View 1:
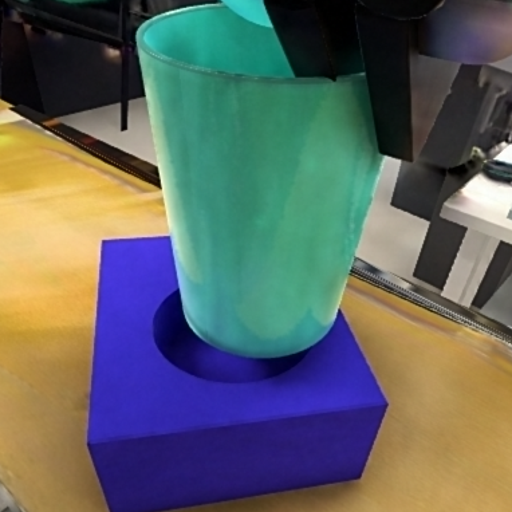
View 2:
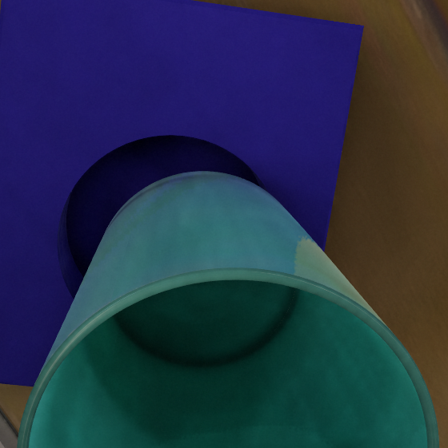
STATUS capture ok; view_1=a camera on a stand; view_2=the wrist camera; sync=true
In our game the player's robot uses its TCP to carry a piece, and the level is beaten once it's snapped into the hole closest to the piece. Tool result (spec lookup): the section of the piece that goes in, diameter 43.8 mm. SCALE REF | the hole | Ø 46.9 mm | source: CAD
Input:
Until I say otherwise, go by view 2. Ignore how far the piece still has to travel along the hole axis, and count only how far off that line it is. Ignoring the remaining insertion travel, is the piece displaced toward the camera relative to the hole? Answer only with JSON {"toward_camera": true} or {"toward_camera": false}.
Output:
{"toward_camera": false}
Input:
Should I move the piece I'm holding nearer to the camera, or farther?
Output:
I should move it nearer.
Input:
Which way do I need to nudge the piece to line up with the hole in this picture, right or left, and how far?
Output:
Left, 5.4 mm
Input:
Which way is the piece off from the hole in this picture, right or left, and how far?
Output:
Right, 5.4 mm
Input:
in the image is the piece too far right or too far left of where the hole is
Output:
too far right
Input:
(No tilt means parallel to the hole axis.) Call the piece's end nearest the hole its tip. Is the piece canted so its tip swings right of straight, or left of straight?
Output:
Right
